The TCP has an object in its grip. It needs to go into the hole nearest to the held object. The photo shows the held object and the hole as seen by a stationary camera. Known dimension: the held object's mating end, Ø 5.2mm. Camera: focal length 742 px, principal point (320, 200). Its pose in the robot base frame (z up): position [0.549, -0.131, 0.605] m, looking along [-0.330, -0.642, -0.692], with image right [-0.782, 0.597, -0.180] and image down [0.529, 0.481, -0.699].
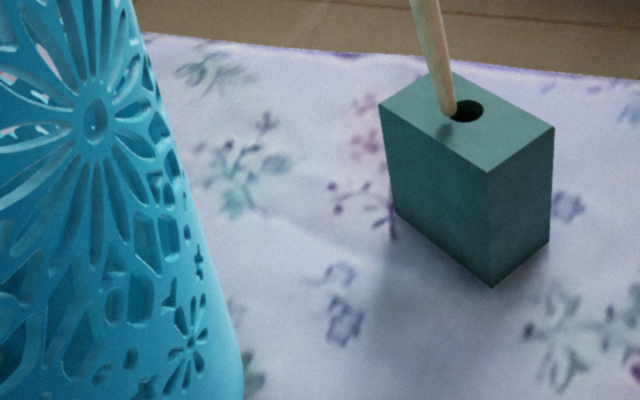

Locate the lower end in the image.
(449, 112)

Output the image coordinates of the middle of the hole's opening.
(465, 111)

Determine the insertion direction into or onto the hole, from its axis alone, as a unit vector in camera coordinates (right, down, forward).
[0.18, 0.70, 0.69]

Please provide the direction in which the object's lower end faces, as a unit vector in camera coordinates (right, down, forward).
[0.29, 0.72, 0.63]

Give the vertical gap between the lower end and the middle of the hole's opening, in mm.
2.1

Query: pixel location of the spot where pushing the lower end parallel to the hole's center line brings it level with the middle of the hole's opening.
(450, 120)

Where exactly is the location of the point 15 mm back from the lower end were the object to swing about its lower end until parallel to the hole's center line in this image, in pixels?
(445, 58)

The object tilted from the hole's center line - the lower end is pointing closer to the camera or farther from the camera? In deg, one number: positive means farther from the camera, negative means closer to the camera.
-3

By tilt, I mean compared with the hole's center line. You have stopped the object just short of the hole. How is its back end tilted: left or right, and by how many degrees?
Left, 7°

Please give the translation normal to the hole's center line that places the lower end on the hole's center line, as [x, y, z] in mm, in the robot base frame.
[-4.5, 0.4, 0.0]

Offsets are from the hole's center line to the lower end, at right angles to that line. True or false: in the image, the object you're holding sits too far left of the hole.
True

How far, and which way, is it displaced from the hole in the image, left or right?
3.6 mm left

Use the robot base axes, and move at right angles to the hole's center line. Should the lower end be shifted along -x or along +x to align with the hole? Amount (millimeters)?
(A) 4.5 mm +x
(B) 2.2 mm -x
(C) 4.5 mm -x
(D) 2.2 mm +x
C

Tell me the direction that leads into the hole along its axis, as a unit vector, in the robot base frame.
[0.00, 0.00, -1.00]

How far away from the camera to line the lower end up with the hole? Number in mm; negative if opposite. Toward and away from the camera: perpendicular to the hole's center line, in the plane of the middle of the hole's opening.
2.7

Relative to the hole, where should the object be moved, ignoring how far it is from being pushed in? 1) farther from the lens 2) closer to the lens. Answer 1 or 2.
1
